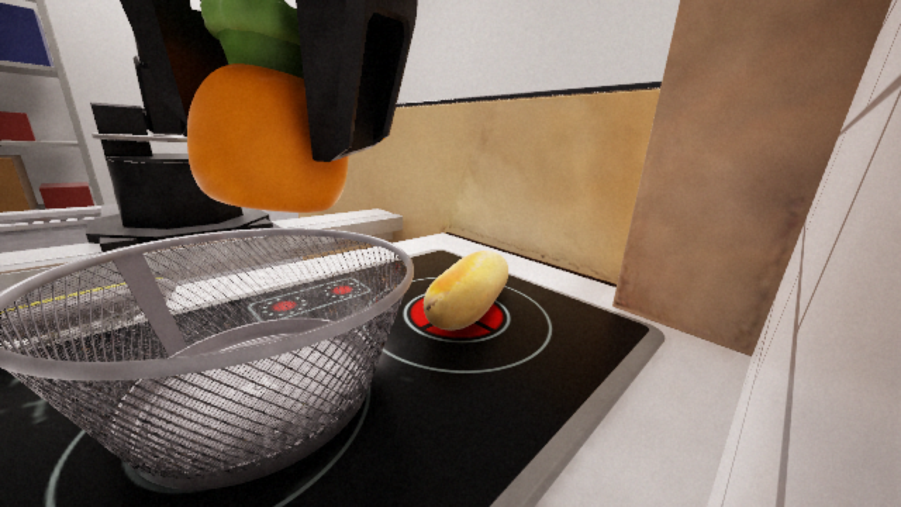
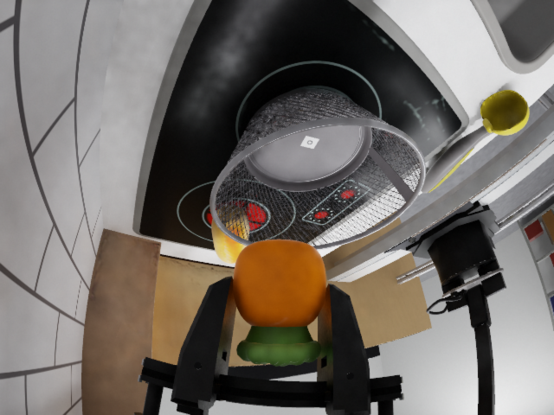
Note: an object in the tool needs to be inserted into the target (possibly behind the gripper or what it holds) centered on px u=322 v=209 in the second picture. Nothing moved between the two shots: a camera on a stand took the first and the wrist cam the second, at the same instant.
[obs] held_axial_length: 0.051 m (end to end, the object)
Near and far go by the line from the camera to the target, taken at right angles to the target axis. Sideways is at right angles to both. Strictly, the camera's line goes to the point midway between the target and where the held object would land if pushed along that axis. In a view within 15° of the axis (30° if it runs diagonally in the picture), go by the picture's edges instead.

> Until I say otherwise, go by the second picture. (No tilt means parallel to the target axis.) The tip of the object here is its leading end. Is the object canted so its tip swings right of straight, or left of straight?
Right

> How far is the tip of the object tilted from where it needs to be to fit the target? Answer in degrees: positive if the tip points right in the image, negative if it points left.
+6°

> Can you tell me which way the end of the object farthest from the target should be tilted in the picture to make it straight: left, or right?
Right

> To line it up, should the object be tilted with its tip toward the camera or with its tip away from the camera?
Tilt it 7° with its tip away from the camera.

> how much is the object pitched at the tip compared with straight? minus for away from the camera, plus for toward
+7°

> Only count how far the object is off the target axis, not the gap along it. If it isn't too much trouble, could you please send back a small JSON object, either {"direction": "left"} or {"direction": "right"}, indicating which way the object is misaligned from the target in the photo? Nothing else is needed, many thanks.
{"direction": "left"}

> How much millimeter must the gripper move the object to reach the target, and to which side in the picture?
24.1 mm to the right

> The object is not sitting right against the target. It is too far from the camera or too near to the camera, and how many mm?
Too near to the camera, by 15.8 mm.
